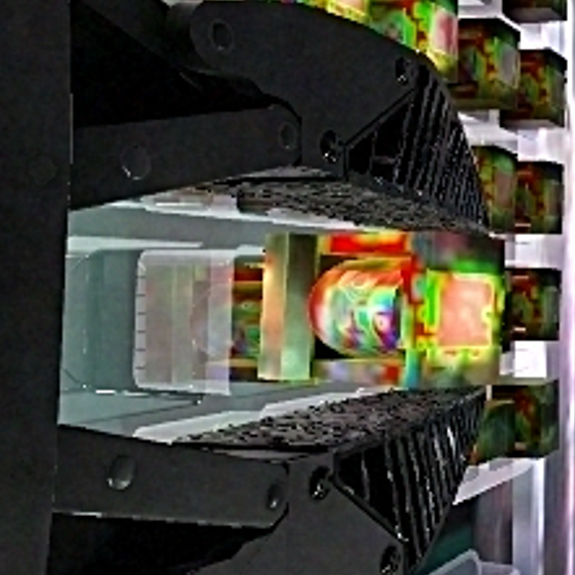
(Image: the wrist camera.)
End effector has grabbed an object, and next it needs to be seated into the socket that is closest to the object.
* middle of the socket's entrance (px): (139, 327)
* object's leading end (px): (322, 306)
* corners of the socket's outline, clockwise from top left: (61, 235), (210, 244), (204, 403), (52, 428)
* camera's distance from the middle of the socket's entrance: 25.0 cm
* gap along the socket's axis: 36.0 mm
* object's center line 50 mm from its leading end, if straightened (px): (513, 311)
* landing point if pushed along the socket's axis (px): (195, 302)
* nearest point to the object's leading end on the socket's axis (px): (273, 331)
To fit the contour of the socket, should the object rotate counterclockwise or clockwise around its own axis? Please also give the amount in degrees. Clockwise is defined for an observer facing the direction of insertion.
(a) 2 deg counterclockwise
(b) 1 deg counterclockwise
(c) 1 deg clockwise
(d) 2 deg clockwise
a
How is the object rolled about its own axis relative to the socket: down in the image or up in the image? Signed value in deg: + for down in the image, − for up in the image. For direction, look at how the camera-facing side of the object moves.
-2
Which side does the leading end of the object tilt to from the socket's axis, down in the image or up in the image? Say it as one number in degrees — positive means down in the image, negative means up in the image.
0
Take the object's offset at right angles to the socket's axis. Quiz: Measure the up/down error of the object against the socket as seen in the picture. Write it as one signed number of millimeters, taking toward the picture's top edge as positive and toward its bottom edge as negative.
+6.3 mm
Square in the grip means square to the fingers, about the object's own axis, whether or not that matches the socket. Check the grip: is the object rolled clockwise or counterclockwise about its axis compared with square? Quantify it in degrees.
clockwise, 1 deg
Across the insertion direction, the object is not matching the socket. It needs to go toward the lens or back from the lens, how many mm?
Toward the lens, 15.9 mm.
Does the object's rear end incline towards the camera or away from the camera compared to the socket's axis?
towards
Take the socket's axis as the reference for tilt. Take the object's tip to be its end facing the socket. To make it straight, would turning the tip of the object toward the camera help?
Yes
